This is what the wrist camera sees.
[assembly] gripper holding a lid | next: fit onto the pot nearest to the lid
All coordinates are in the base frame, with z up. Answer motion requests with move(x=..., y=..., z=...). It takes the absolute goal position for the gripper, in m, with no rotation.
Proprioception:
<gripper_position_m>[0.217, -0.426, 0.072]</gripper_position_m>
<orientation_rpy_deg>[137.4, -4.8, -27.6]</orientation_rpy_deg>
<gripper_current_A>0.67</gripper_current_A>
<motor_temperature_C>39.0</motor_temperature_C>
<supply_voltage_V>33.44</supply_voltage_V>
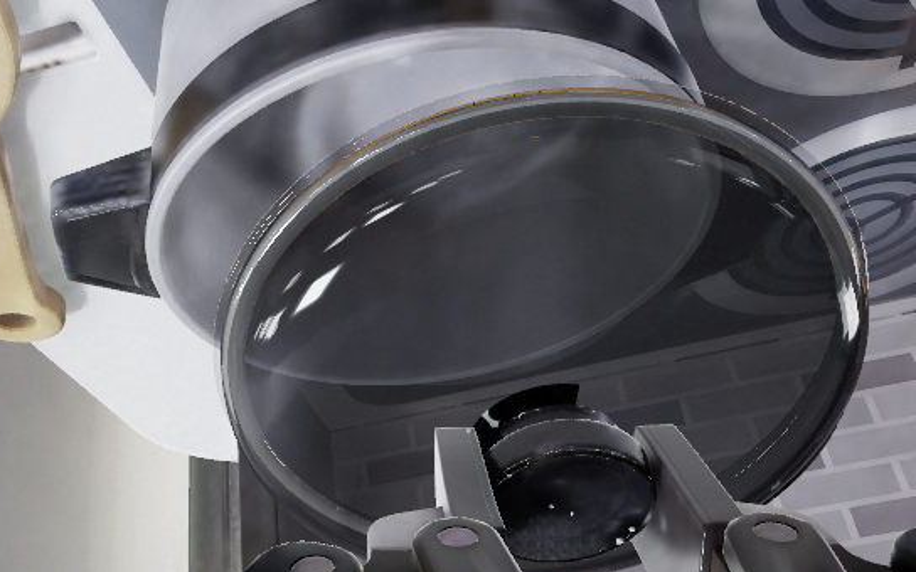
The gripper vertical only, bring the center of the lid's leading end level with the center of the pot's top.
move(x=0.217, y=-0.426, z=0.036)
